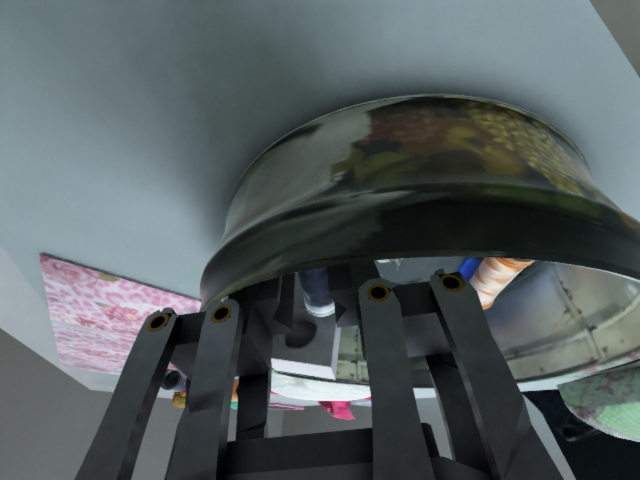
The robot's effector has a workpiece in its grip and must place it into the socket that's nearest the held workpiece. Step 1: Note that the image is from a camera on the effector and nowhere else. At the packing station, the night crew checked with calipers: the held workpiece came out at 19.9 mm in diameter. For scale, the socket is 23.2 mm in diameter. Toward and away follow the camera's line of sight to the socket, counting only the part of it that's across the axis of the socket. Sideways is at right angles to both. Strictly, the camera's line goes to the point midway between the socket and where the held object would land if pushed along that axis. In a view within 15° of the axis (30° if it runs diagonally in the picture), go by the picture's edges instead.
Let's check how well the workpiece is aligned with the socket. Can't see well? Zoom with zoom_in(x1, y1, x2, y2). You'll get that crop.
zoom_in(250, 240, 410, 400)
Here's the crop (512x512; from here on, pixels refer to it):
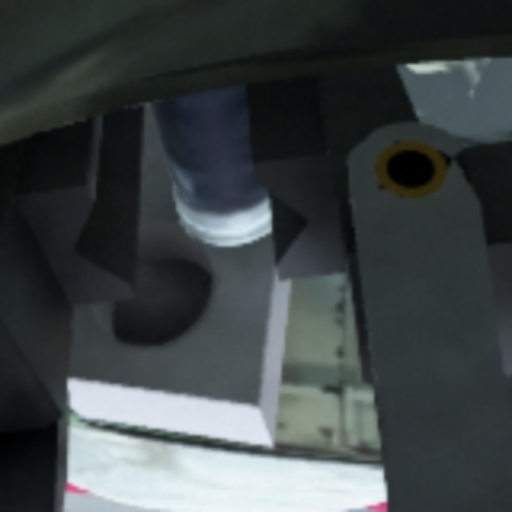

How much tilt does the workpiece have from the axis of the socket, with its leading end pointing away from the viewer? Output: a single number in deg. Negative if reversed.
-18

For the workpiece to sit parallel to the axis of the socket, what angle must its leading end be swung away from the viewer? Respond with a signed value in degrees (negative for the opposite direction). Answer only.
18

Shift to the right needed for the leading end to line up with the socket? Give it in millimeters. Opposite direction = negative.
-19.0

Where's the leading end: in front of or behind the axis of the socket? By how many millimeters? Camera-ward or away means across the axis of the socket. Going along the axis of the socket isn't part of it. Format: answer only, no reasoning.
1.1 mm behind

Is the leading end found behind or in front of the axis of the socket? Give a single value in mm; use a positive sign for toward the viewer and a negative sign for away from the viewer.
-1.1

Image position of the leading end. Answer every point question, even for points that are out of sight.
(234, 200)

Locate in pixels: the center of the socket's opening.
(150, 280)

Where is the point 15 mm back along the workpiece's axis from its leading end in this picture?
(220, 138)

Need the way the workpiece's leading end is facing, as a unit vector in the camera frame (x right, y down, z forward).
[0.17, 0.81, 0.57]

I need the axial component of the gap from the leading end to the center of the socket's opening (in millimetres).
16.0

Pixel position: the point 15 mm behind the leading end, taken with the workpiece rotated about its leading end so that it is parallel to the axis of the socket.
(225, 162)

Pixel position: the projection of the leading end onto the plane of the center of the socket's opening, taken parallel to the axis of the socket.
(243, 235)
